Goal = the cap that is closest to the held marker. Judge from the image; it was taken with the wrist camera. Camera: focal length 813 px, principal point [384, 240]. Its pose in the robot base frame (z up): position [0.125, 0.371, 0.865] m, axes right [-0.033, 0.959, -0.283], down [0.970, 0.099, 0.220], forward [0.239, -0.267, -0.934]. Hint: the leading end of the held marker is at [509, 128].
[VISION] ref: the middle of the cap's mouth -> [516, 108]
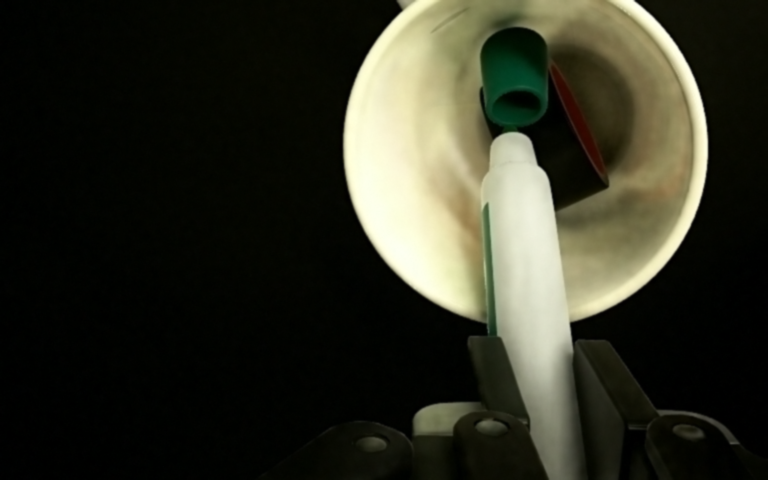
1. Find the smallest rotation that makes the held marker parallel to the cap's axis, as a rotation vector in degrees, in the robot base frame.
[2, 5, -3]
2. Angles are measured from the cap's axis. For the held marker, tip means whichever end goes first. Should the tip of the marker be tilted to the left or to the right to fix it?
The tip should be tilted to the right.
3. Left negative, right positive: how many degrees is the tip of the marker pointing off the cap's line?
-3°
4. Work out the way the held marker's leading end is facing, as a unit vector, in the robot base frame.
[-0.59, -0.21, -0.78]
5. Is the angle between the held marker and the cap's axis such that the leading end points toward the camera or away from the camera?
away
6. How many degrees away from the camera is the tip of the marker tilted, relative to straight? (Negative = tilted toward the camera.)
5°
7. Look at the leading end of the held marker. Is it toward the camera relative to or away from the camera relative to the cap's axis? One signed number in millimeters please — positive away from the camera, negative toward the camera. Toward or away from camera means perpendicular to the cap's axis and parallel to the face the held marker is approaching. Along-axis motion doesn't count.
3.9
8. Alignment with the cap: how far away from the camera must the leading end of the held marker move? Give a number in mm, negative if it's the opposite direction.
-3.9
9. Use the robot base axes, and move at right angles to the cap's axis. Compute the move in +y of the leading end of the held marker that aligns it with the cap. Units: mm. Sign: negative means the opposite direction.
2.0
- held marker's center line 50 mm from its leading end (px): [523, 273]
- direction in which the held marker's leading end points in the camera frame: [0.04, -0.76, 0.64]
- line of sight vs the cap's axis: 46°
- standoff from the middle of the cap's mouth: 3.8 mm
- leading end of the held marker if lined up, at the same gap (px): [516, 118]
